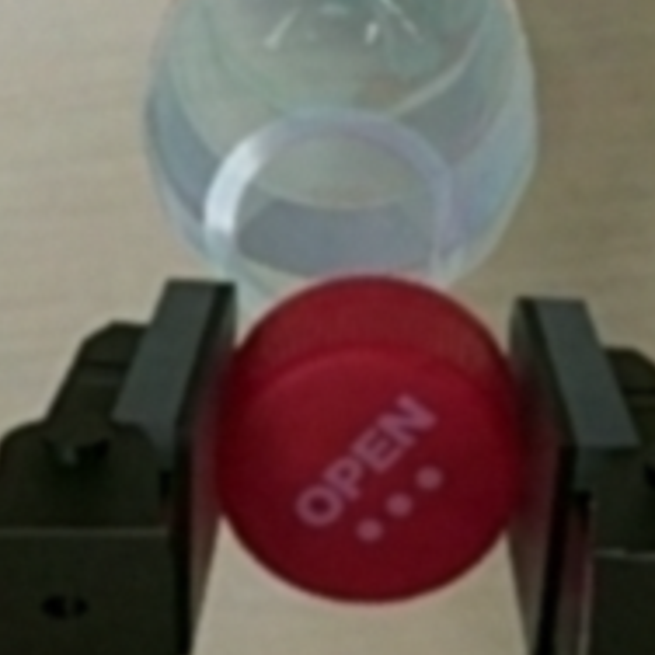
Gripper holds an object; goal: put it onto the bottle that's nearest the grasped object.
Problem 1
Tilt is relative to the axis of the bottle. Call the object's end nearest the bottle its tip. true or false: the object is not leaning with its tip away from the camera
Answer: false

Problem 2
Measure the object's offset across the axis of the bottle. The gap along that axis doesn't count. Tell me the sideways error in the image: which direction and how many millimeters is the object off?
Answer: Right, 4 mm

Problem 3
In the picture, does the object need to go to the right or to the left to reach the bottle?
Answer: It needs to go to the left.
